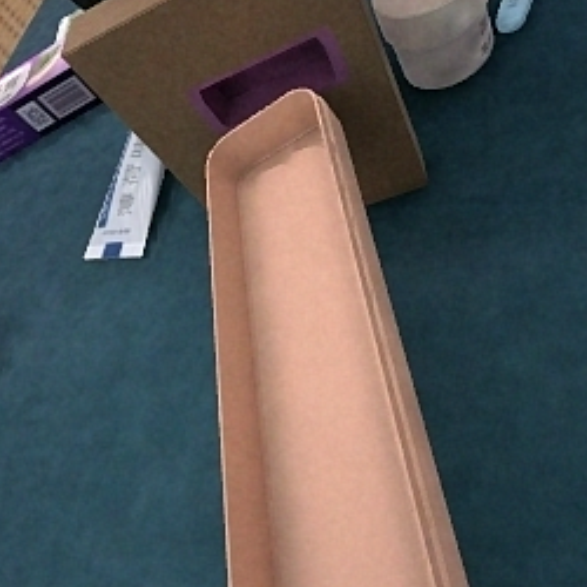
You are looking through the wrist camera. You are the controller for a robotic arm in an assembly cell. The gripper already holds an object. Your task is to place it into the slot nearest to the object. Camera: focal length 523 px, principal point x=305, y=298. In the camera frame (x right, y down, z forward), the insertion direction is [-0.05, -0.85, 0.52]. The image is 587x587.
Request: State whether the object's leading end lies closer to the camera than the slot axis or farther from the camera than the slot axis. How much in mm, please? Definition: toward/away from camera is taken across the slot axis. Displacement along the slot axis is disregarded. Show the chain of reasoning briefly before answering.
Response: Leading end at x=269, y=128, slot at x=267, y=85
Gap along the axis ≈ 18.8 mm
Pushed straight in, it lands at x=269, y=95
Its miss has a component of 10.0 px farther from the camera
Scale that way ≈ 2.23 px/mm
Offset = 10.0 / 2.23 = 4.5 mm
=> 4.5 mm farther
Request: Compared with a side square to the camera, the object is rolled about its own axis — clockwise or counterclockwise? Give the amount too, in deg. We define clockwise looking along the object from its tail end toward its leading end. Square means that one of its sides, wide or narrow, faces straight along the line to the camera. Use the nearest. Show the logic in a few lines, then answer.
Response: Across its leading end, its midline runs from x=231, y=154 to x=311, y=101
Square to the camera, that would run from x=220, y=136 to x=319, y=121
So it's rolled about 29° counterclockwise
=> 29° counterclockwise
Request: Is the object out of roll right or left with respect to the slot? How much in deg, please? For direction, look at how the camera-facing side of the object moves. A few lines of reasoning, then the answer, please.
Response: Across its leading end, its midline runs from x=231, y=154 to x=311, y=101
Matched to the slot, that would run from x=226, y=149 to x=315, y=106
So it's rolled about 8° left
=> 8° left
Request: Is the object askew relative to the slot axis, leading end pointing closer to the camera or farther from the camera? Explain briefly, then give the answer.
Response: If it were straight, the object would be seen about 40° from end-on
It's seen about 39° from end-on
Its tail end leans 40 - 39 = 1° closer to the camera, so its leading end points farther from the camera
=> Farther
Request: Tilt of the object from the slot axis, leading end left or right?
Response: Left
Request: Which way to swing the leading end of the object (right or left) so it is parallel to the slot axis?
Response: Right
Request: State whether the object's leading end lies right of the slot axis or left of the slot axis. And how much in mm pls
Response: 0.5 mm right
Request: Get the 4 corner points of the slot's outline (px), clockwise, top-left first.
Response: x=196, y=91, x=318, y=35, x=339, y=80, x=224, y=129
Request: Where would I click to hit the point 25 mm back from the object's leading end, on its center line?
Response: x=277, y=176
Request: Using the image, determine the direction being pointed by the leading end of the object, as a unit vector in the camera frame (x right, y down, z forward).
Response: [-0.14, -0.83, 0.54]
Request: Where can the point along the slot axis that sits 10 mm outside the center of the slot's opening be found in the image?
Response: x=268, y=103
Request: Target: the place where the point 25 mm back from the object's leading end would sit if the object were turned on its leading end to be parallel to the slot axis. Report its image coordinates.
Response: x=270, y=177
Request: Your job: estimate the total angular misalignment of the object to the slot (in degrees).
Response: 6
